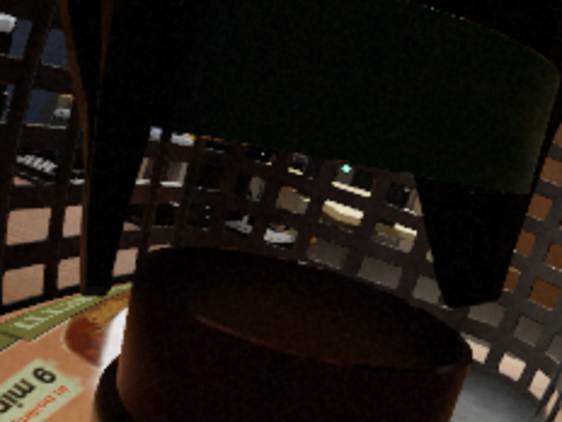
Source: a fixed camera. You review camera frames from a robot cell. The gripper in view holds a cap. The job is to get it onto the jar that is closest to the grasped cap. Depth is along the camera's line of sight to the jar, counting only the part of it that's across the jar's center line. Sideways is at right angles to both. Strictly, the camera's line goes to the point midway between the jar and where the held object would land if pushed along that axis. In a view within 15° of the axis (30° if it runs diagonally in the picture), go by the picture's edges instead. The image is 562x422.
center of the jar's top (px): [308, 298]
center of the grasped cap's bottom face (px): [340, 150]
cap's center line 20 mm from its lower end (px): [372, 35]
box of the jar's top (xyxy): [136, 245, 473, 373]
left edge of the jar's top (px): [143, 252]
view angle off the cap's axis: 87°
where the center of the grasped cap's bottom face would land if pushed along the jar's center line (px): [294, 285]
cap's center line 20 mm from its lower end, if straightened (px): [386, 40]
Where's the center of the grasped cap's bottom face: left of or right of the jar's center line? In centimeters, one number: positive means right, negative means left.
-0.29
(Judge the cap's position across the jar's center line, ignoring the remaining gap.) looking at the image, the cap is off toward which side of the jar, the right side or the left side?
the left side
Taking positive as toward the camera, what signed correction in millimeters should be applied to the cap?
+5.9 mm
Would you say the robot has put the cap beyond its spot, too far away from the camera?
Yes
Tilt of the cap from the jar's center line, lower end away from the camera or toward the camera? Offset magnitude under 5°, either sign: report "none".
none
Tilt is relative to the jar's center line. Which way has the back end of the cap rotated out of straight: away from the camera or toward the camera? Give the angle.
Toward the camera, 3°
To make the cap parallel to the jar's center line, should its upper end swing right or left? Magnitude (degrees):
right, 7°
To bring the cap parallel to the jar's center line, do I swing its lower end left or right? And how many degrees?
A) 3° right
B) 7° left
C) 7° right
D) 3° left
B
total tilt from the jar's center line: 8°
